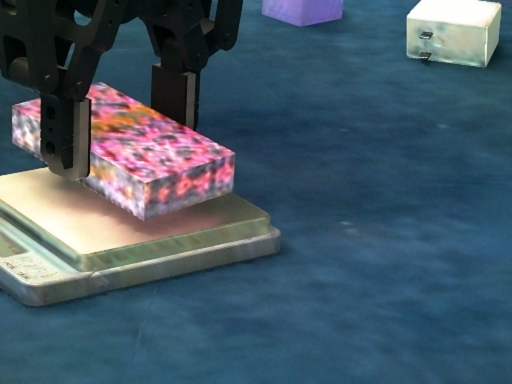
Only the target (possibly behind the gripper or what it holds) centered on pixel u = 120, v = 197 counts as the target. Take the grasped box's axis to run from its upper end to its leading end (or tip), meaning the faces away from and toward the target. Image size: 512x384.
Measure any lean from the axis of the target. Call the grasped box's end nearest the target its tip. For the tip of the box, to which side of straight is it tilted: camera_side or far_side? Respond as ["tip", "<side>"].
["tip", "far_side"]

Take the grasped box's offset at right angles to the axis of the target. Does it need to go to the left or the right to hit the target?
right

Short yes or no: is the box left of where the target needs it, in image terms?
Yes

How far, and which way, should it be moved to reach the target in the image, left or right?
1 mm right

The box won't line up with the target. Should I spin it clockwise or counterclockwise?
Spin it 12° clockwise.

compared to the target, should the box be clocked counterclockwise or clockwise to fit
clockwise

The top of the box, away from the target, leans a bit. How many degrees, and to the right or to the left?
5° to the right

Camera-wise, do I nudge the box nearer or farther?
nearer

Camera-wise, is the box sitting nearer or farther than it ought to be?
farther

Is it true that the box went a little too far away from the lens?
Yes
